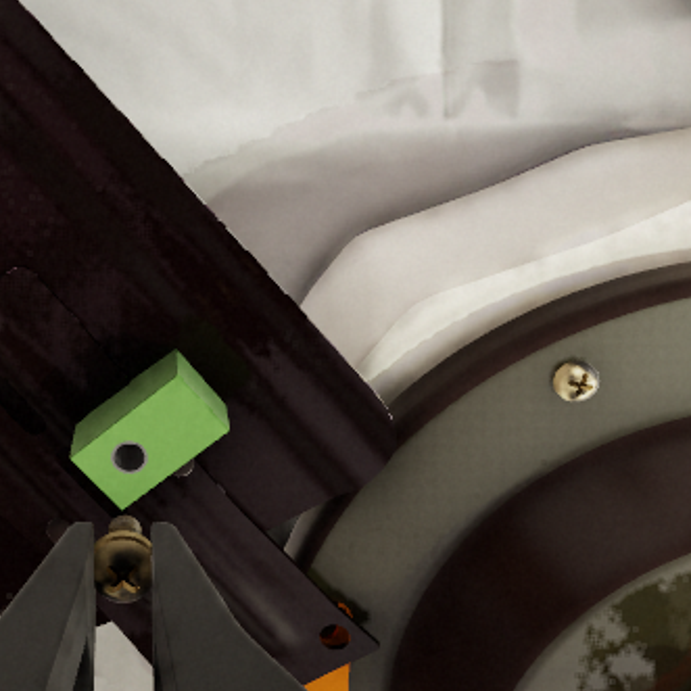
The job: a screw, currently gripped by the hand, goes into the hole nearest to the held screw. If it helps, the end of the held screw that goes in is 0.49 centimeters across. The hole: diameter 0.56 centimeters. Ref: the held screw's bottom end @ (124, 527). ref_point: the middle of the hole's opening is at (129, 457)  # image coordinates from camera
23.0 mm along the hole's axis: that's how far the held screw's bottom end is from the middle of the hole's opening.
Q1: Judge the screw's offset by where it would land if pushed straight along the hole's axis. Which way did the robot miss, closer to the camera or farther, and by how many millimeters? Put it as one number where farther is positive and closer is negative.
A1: -2 mm

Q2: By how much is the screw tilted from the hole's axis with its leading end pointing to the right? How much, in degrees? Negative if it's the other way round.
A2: -1

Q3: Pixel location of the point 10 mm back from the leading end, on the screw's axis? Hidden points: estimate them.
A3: (123, 566)

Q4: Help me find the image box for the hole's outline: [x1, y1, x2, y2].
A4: [113, 443, 145, 471]

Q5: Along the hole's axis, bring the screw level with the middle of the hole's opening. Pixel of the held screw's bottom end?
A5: (129, 449)
